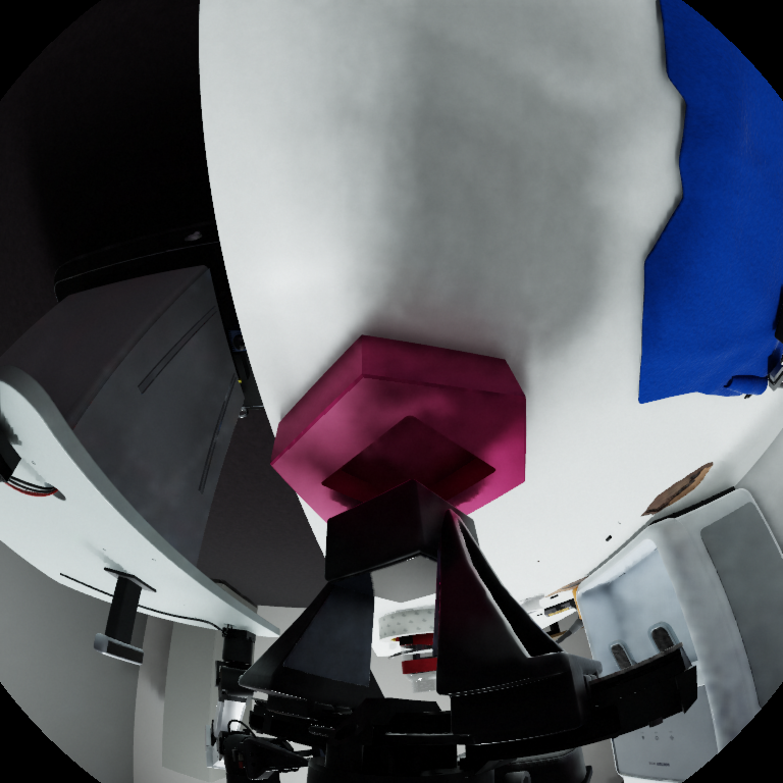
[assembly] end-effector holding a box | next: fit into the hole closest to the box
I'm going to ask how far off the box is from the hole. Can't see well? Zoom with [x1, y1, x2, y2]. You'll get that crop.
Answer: [180, 330, 520, 670]
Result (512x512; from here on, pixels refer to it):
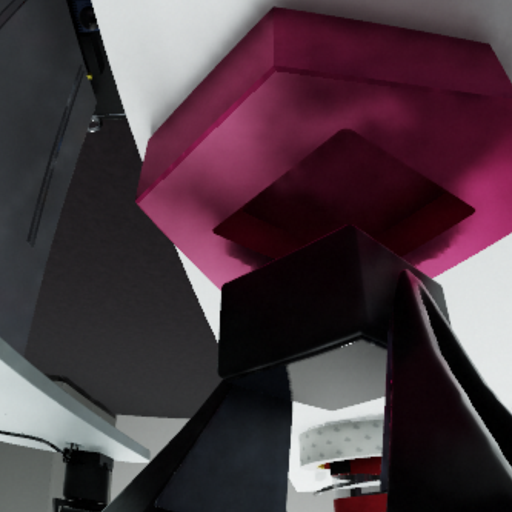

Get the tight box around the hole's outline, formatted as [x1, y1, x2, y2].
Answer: [209, 125, 478, 287]

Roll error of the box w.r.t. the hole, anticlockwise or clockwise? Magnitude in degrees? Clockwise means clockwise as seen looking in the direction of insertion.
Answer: Clockwise, 8 degrees

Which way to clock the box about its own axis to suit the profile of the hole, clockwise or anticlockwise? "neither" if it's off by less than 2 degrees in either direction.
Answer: Anticlockwise

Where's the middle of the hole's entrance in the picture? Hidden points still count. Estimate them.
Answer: (347, 224)

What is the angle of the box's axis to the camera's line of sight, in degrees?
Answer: 61 degrees

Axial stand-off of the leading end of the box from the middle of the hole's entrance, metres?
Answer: 0.008 m

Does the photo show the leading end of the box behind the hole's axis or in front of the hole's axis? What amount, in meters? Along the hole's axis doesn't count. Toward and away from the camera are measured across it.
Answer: Behind, 0.021 m

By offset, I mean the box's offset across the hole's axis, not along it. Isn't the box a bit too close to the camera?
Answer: No

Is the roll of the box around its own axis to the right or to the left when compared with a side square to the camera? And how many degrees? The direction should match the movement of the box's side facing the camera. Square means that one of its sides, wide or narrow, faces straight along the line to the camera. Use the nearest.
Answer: Left, 35 degrees

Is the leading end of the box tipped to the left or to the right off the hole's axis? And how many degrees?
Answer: Right, 1 degree

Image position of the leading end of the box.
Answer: (335, 286)

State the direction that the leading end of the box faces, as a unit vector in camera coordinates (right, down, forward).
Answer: [-0.06, -0.63, 0.77]

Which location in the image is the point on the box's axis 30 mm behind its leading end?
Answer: (343, 379)

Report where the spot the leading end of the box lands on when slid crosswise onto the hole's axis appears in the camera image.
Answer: (350, 248)

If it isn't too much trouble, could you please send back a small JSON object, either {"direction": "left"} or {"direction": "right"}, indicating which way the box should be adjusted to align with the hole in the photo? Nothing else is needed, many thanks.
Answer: {"direction": "right"}

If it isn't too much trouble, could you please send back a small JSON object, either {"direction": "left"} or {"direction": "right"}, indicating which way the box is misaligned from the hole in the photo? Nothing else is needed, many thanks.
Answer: {"direction": "left"}
